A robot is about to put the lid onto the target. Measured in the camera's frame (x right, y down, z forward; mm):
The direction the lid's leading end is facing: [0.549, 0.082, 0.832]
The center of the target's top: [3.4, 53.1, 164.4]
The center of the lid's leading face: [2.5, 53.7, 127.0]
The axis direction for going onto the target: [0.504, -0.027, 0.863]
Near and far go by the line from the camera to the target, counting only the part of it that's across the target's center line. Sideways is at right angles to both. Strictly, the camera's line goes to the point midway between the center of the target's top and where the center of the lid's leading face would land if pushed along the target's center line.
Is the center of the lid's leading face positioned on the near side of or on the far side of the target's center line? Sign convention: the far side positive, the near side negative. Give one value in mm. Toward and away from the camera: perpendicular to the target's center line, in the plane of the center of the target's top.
-14.3
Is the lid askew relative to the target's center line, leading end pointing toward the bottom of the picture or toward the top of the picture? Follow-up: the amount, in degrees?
7° down
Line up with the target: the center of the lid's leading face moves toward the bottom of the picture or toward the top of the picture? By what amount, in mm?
11.1 mm up
